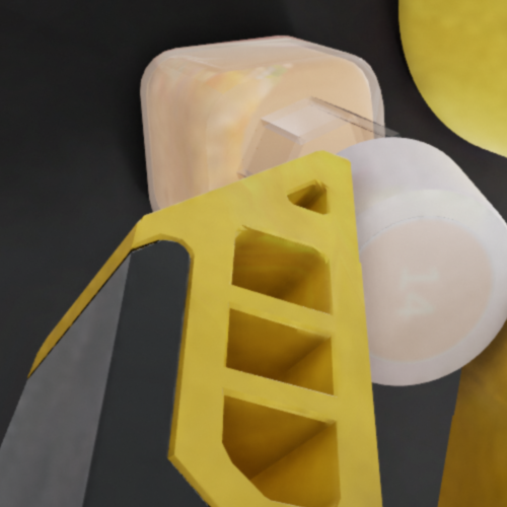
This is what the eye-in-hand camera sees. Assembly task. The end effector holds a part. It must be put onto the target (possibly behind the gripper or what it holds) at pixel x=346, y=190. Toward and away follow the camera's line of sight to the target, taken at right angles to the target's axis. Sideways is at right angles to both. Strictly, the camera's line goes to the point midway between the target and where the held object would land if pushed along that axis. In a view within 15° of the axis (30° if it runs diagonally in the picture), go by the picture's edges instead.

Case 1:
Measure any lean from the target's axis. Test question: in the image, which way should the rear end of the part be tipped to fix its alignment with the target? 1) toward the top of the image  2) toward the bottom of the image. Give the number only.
1
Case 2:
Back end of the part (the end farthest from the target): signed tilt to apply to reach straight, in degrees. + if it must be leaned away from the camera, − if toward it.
6°
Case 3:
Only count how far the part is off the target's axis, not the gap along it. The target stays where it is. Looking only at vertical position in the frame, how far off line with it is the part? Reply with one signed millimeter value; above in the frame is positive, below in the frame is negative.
-2 mm
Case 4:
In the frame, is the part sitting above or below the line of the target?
Below
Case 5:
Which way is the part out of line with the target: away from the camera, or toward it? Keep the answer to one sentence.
It is out of line away from the camera.
